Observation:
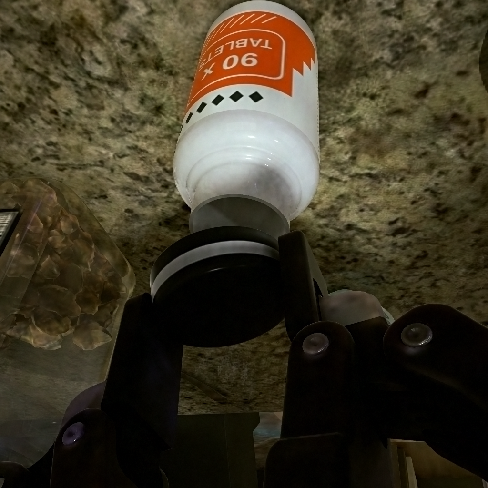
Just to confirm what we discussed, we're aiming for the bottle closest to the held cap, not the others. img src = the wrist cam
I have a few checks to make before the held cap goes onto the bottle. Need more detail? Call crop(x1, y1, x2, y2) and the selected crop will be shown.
crop(140, 160, 350, 370)
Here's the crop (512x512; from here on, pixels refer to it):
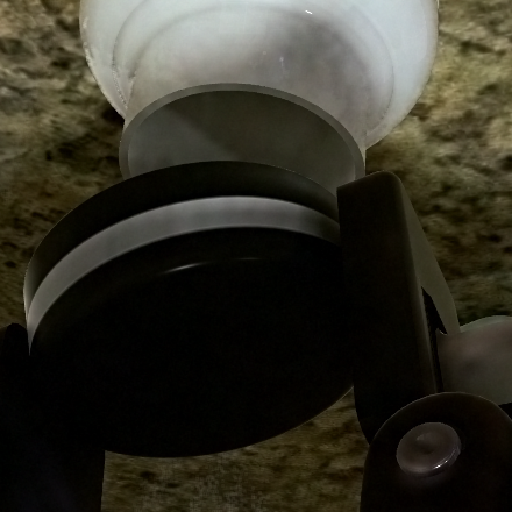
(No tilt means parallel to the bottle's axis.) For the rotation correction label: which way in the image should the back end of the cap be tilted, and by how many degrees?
Left, 16°
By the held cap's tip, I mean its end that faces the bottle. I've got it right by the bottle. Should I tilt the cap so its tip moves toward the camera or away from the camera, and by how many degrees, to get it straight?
Tip toward the camera, 3°
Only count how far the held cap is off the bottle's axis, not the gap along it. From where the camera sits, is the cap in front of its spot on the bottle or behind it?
behind
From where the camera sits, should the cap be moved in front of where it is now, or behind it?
in front
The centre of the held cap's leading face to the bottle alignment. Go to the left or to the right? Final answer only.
right
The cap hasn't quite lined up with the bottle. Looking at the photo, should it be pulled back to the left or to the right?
It should be pulled back to the right.
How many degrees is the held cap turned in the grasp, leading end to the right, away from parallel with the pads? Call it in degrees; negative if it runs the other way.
-1
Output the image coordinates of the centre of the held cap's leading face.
[193, 273]
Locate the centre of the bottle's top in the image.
[241, 170]
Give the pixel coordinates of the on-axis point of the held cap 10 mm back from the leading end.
[208, 342]
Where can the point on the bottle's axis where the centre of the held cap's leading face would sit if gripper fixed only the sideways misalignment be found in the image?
[228, 273]
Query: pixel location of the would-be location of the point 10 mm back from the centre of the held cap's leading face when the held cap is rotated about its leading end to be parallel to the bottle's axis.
[183, 344]
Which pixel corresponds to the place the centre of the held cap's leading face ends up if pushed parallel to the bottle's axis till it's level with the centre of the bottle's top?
[208, 171]
